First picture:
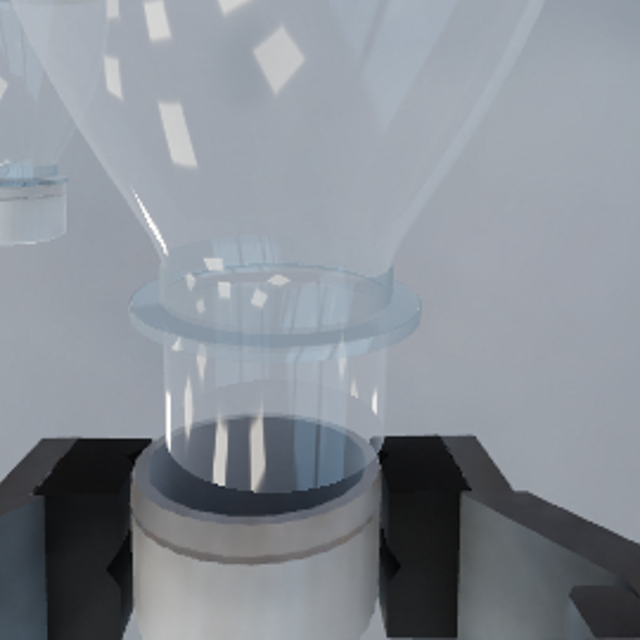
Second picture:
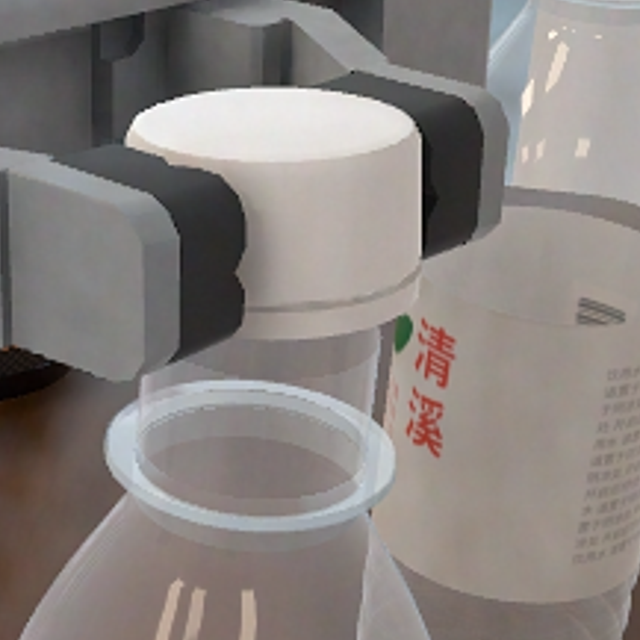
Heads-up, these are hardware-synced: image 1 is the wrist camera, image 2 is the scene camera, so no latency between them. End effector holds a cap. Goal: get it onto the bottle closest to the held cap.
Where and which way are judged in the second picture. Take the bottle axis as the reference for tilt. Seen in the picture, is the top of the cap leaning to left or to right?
left
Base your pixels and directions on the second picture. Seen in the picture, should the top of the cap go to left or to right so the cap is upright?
right
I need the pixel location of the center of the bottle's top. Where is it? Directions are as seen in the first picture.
x=277, y=310
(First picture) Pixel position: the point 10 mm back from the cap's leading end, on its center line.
x=258, y=534
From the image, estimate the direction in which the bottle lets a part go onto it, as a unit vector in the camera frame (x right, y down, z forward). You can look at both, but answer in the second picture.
[-0.10, 0.86, 0.51]
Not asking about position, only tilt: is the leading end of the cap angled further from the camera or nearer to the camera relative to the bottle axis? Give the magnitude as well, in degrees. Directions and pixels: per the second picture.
5° nearer
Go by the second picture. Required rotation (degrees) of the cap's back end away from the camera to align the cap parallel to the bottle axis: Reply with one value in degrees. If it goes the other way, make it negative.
-5
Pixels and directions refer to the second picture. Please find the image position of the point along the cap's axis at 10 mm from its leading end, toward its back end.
x=273, y=198
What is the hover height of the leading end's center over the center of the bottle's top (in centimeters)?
2.05
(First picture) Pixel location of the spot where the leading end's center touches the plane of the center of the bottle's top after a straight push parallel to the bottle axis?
x=259, y=302
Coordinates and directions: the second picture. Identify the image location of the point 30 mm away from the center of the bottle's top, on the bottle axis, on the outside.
x=274, y=192
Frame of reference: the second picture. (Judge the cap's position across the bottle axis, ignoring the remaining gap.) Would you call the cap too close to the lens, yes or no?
Yes
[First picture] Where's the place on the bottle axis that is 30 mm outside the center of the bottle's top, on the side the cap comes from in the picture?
x=274, y=541
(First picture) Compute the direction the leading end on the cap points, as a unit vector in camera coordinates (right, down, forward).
[0.01, -1.00, -0.03]
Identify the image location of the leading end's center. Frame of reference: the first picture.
x=258, y=457
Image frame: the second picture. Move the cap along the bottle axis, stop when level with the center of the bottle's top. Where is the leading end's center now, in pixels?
x=258, y=457
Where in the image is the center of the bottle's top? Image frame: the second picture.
x=251, y=441
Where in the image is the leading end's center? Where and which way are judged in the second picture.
x=274, y=289
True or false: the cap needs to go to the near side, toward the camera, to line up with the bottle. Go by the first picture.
True
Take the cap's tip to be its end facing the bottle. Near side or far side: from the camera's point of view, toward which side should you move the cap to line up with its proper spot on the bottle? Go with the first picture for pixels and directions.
Near side
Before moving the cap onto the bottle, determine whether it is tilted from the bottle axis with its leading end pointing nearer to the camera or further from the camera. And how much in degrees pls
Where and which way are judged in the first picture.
7° further
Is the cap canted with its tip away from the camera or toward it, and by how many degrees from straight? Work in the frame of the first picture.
Tip away from the camera, 7°
